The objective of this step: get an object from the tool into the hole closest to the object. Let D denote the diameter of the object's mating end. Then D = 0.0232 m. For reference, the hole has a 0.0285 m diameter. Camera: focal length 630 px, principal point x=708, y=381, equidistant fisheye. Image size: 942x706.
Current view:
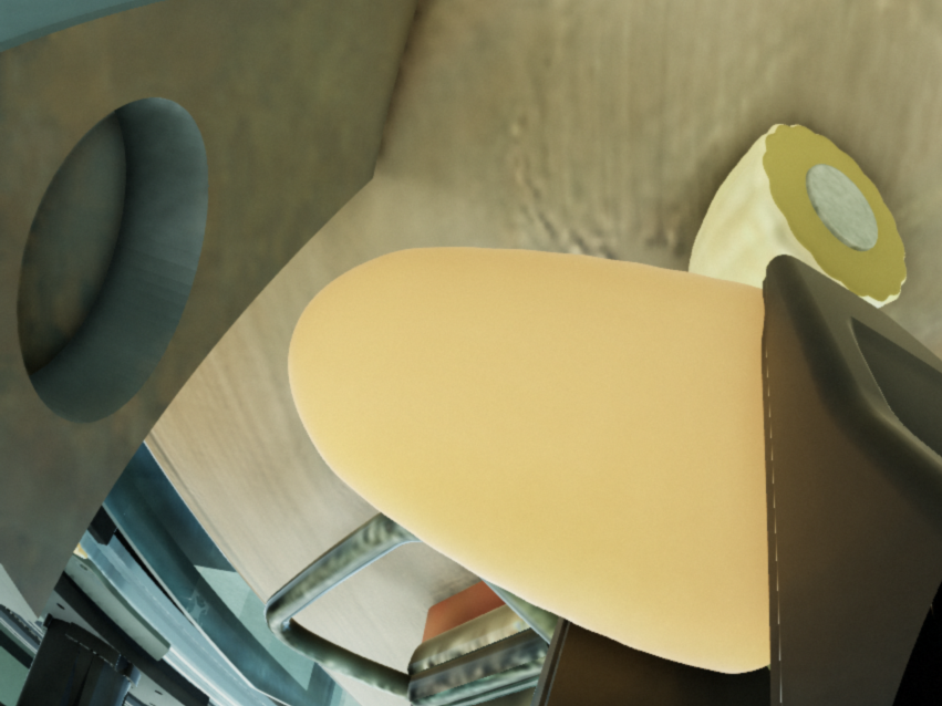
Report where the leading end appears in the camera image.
x=296, y=333
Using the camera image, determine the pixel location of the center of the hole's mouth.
x=125, y=262
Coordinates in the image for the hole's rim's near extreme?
x=30, y=225
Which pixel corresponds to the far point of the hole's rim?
x=191, y=286
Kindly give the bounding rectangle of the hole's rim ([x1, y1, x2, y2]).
[17, 97, 208, 423]
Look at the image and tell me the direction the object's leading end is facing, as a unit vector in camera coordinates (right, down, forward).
[-0.86, -0.32, -0.40]
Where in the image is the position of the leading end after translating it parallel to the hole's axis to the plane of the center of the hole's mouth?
x=125, y=274
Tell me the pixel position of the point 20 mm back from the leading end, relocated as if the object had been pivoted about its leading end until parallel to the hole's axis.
x=522, y=403
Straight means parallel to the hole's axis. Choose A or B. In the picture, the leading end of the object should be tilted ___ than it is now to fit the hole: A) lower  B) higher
A
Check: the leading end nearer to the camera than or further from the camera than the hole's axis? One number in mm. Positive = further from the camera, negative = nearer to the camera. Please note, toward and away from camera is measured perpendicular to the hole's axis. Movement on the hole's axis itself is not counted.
0.6
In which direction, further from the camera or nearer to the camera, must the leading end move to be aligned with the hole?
Nearer
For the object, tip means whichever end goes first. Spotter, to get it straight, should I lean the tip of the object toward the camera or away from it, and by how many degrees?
Away from the camera, 5°
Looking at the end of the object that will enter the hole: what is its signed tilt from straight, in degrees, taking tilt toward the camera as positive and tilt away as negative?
5°
